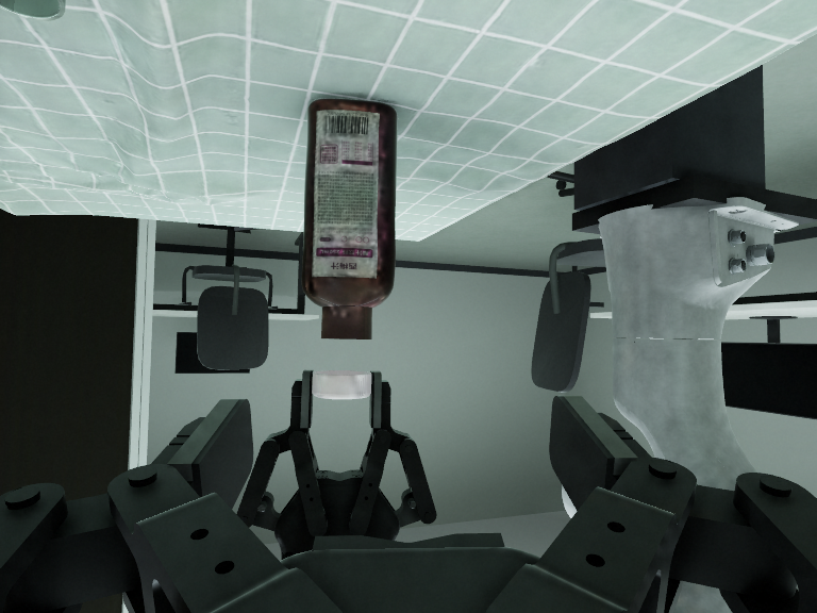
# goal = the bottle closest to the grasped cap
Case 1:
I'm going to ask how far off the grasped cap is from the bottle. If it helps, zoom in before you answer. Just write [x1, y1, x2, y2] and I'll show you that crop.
[290, 310, 410, 430]
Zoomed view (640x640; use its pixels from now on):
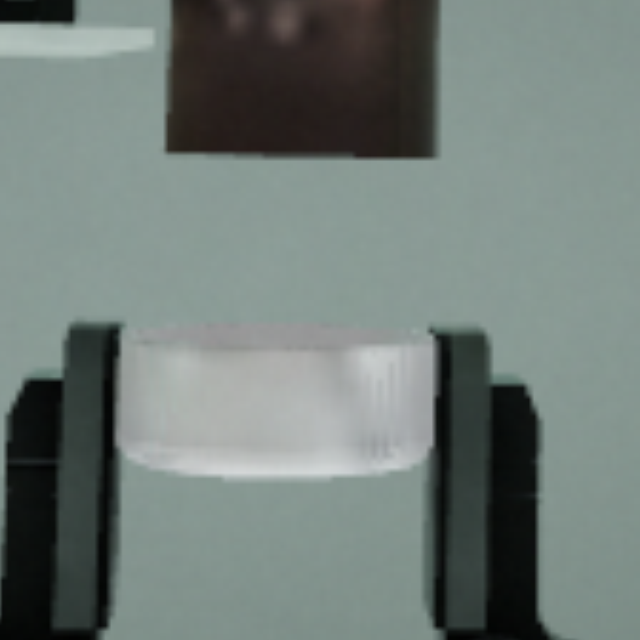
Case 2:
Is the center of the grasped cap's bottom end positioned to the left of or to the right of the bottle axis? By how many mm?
2 mm left
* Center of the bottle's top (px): x=302, y=156
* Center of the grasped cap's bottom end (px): x=279, y=334
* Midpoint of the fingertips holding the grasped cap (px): x=278, y=372
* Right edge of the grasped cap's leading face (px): x=439, y=335
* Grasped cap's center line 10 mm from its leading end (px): x=277, y=410
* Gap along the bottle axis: 23 mm
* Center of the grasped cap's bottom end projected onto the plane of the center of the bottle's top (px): x=284, y=155
